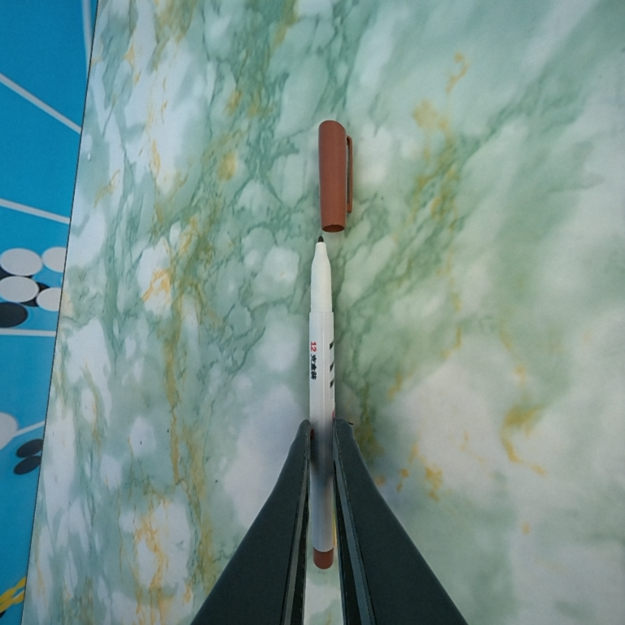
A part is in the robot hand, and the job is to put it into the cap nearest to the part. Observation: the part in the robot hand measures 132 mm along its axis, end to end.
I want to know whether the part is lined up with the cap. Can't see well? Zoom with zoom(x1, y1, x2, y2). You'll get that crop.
zoom(250, 200, 350, 300)
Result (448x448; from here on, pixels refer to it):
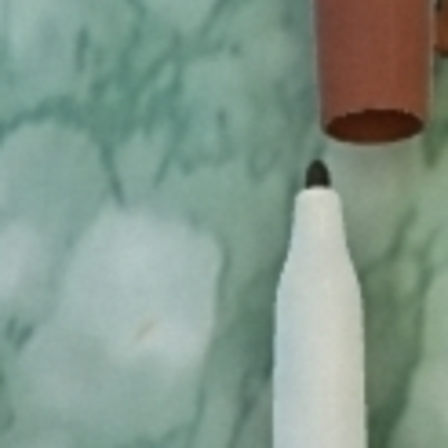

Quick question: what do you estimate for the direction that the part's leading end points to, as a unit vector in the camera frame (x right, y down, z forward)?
[-0.01, -1.00, 0.04]

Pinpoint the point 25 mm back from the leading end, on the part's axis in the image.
(319, 420)

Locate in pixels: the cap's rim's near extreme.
(375, 109)

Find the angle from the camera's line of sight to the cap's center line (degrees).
71°

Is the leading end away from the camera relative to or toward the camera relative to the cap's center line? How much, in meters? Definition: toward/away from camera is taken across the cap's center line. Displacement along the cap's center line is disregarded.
toward, 0.0005 m

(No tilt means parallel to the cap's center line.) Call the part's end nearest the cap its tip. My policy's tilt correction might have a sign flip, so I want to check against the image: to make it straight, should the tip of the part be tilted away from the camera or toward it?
The tip should be tilted toward the camera.

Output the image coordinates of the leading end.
(317, 159)

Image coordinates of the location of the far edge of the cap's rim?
(373, 143)

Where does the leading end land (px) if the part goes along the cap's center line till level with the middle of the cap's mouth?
(317, 127)

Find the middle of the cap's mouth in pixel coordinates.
(374, 127)

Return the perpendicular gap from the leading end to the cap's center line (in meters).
0.0055 m
